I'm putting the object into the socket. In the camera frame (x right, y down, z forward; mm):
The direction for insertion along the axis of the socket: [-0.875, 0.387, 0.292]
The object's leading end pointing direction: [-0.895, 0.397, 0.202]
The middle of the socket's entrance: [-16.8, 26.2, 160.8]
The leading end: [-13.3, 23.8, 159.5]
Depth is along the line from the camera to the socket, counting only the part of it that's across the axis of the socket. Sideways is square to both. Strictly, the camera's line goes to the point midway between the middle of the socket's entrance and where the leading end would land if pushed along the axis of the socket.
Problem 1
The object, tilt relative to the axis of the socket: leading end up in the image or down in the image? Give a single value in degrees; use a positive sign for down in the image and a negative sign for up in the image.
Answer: 1
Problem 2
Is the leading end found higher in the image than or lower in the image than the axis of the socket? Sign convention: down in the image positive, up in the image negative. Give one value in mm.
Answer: -1
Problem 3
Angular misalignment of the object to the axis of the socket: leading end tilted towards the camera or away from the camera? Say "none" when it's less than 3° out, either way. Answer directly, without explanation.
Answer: Towards
